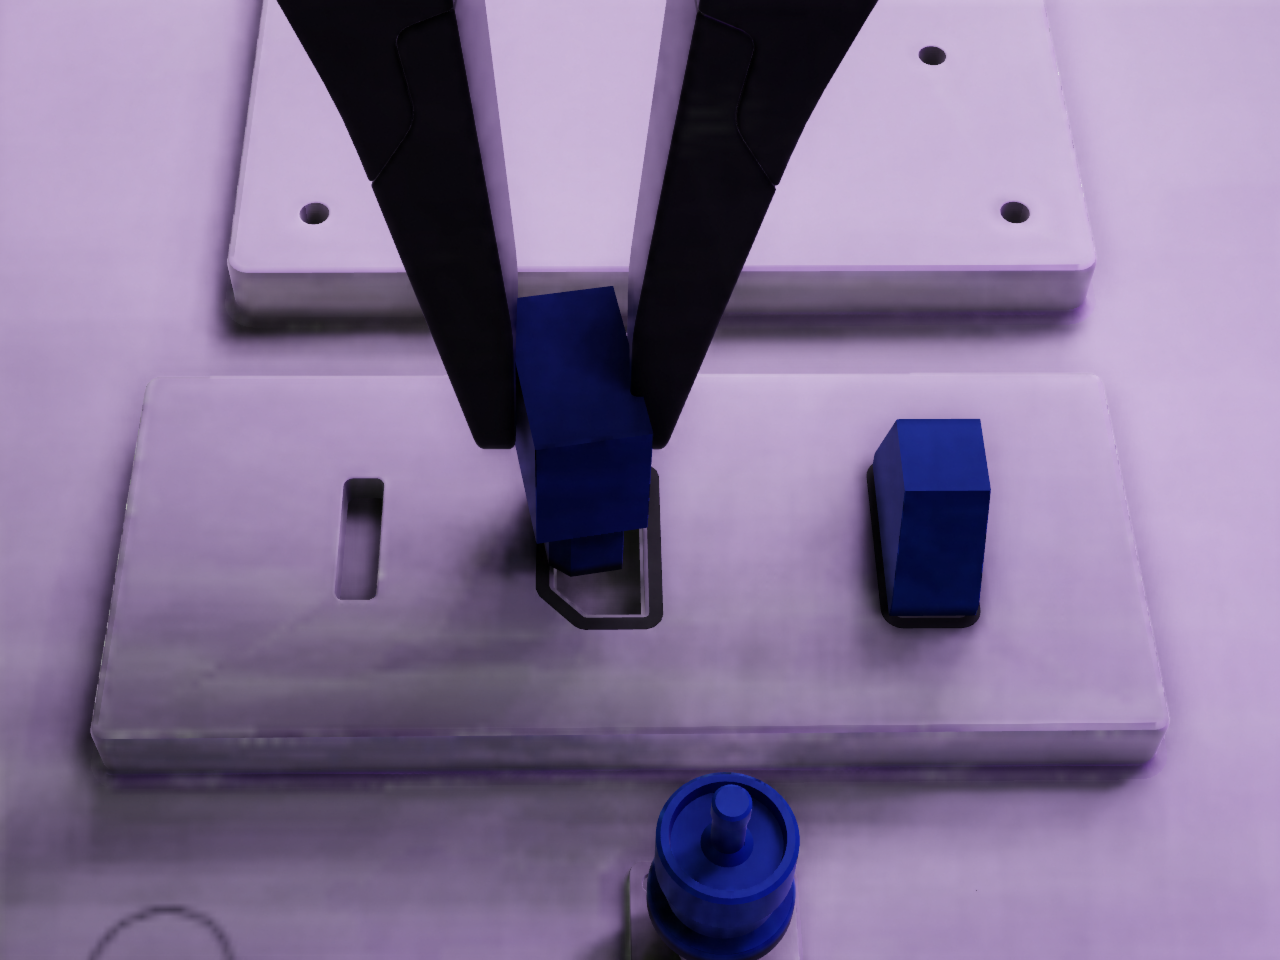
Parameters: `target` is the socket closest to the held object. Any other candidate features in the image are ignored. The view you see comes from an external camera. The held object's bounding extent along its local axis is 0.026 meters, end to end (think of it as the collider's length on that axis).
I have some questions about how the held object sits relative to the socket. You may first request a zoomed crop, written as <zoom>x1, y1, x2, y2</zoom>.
<zoom>260, 200, 720, 660</zoom>
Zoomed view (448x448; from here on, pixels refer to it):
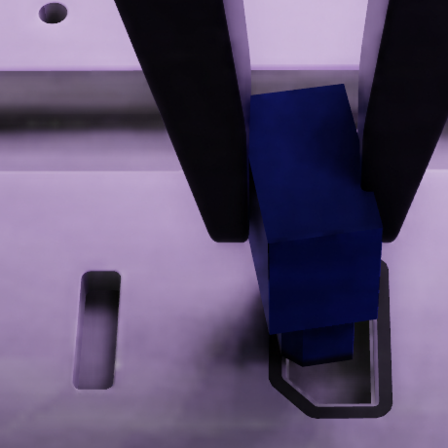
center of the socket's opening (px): x=329, y=333
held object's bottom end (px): x=305, y=307
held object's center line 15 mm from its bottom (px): x=306, y=226
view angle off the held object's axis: 37 degrees
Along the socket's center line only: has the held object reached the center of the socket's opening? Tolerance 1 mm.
yes
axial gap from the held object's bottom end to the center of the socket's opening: 0.07 cm
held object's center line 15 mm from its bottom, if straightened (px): x=304, y=231
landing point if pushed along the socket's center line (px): x=305, y=311
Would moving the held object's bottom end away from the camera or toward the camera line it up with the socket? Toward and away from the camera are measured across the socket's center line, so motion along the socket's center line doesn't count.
toward
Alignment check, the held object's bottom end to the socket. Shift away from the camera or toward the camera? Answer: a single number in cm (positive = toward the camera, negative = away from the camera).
0.32
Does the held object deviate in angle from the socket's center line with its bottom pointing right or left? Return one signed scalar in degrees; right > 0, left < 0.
-1
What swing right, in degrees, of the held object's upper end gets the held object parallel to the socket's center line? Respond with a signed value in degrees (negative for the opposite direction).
-1
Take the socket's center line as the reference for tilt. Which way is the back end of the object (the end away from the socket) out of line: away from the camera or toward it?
Away from the camera
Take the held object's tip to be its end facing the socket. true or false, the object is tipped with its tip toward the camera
true
